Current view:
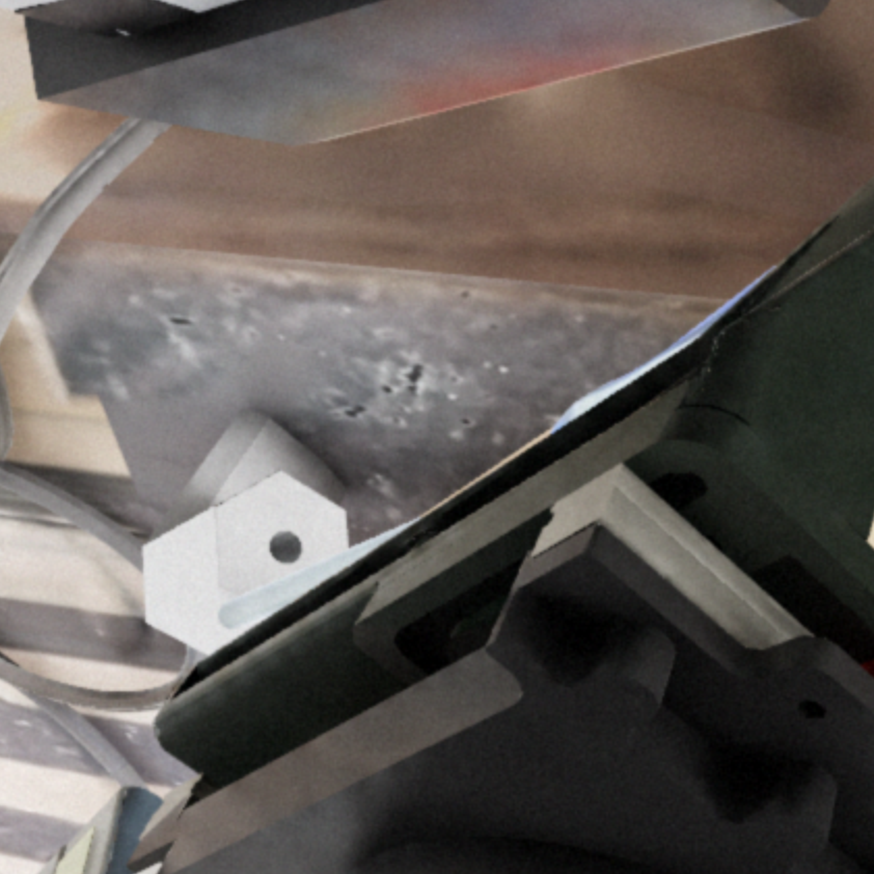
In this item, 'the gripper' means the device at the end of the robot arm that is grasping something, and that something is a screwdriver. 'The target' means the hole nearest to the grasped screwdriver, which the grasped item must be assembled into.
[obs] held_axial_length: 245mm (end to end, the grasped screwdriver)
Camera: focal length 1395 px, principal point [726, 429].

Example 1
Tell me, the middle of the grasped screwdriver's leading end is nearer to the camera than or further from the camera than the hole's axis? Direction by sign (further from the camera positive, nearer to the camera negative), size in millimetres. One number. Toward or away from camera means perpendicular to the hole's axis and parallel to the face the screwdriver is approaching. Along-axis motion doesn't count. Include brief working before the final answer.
Leading end at [229, 616], hole at [285, 547]
Gap along the axis ≈ 6.2 mm
Pushed straight in, it lands at [218, 621]
Its miss has a component of 92.9 px nearer to the camera
Scale that way ≈ 3.84 px/mm
Offset = 92.9 / 3.84 = 24.2 mm
Final answer: -24.2
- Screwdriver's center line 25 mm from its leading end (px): [278, 595]
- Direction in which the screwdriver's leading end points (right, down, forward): [-0.68, 0.28, 0.67]
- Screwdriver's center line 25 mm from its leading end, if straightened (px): [278, 595]
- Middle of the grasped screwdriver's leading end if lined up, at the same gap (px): [297, 541]
